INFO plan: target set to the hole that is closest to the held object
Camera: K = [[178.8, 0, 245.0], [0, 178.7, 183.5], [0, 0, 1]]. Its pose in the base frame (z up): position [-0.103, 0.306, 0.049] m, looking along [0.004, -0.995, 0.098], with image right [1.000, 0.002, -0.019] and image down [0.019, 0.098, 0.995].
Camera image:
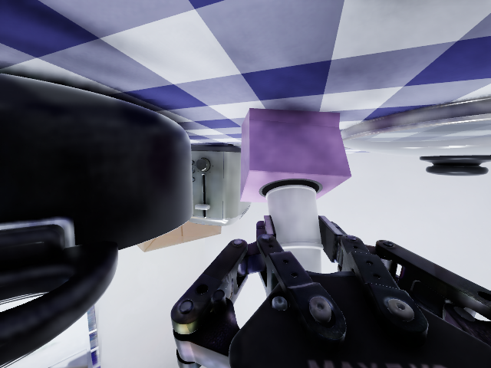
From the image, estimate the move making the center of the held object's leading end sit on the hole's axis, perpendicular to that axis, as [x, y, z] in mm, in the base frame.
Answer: [-0.9, 2.5, -1.4]
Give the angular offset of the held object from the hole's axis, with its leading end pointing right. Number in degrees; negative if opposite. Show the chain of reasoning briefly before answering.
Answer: Leading end at (290, 195)
50 mm back along its center line: (296, 251)
If it were straight, that would be at (295, 251)
The difference has a component of 0.8 px right
At about 1.25 px/mm, that's 0.8 / 1.25 = 0.6 mm
Its rear end leans asin(0.6 / 50) = 1° that way, so its leading end points left
Answer: -1
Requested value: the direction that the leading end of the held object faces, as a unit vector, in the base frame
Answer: [-0.01, -0.54, -0.84]
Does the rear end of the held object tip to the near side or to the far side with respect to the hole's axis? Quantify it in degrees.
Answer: Near side, 3°
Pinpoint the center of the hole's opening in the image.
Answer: (289, 191)
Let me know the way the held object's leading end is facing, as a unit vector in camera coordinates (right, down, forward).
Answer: [0.01, -0.89, 0.45]
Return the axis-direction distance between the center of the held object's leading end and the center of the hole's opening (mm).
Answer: 2.8 mm
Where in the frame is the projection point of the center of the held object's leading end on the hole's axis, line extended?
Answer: (290, 193)
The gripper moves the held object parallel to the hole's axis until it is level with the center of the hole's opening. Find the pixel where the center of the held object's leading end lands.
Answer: (290, 192)
